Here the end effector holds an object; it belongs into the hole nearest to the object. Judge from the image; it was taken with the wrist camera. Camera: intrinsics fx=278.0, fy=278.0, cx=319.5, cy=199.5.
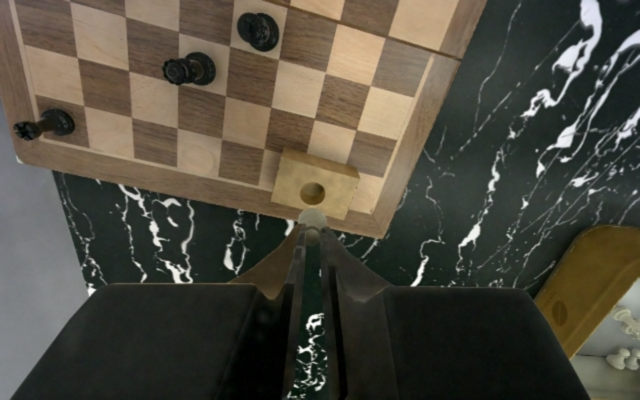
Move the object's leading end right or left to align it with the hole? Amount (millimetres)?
0 mm
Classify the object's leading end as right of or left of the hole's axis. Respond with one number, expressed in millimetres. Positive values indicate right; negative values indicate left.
0
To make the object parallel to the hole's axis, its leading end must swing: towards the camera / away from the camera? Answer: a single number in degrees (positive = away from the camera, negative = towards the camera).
-7
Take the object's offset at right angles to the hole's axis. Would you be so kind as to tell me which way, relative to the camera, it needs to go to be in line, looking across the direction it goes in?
Away from the camera
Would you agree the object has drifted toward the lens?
Yes
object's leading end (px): (312, 220)
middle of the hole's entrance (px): (312, 194)
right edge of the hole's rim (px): (325, 194)
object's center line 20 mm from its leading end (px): (311, 237)
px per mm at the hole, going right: 1.4
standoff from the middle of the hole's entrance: 38 mm
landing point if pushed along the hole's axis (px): (312, 191)
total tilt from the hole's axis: 7 deg
